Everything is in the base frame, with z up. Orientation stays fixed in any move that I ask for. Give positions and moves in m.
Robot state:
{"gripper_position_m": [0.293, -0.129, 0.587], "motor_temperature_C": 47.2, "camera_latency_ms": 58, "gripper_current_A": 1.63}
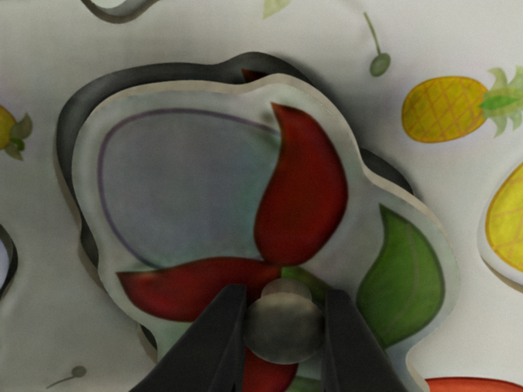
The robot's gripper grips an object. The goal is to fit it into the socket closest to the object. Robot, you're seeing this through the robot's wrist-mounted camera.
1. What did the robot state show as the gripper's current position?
[0.293, -0.129, 0.587]
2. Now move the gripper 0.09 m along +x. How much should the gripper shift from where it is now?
[0.090, 0.000, 0.000]
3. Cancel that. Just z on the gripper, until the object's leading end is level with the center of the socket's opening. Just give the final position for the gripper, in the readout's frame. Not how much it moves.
[0.293, -0.129, 0.579]
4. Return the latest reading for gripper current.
1.63 A
